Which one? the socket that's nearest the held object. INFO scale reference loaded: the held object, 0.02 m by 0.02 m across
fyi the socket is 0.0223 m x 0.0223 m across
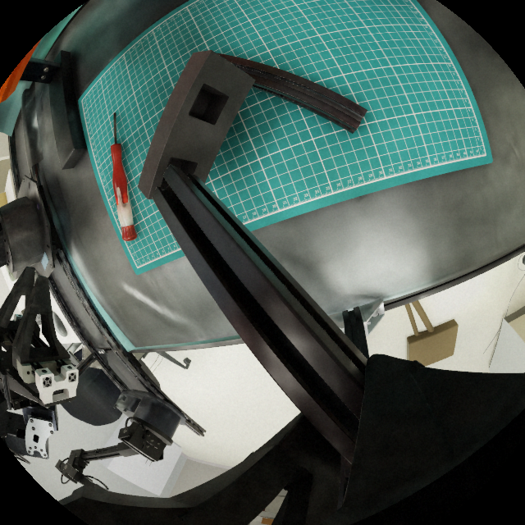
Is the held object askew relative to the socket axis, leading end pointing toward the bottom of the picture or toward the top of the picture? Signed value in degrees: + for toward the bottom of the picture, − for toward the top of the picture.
-6
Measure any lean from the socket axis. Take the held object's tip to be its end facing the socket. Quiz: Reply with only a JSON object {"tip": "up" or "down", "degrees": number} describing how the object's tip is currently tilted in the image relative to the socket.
{"tip": "up", "degrees": 6}
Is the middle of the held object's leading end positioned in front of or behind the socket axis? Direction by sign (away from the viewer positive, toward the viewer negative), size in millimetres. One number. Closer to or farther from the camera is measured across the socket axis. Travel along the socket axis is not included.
-16
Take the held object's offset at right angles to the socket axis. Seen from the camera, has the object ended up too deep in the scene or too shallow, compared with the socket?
Too shallow
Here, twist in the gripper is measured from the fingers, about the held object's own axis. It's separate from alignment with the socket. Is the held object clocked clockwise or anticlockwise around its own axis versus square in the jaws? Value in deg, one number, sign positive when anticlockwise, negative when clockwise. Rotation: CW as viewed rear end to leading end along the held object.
+1
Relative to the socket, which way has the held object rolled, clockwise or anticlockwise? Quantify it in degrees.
10° clockwise
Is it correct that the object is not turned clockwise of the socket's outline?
No
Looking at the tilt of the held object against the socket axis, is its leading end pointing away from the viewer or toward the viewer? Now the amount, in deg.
1° away
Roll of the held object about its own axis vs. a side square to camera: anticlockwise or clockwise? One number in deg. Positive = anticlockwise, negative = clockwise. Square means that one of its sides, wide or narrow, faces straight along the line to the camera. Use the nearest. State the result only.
+27
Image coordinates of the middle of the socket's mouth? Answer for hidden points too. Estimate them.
[179, 175]
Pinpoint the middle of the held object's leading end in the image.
[175, 186]
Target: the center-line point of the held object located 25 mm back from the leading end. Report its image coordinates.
[193, 211]
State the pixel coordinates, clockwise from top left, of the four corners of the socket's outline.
[170, 156], [198, 162], [186, 191], [159, 188]
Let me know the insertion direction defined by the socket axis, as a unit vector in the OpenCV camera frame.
[-0.69, -0.61, 0.40]
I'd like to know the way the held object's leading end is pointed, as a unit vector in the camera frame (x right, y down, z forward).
[-0.60, -0.68, 0.41]
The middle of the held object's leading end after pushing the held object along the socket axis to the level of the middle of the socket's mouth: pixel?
[157, 170]
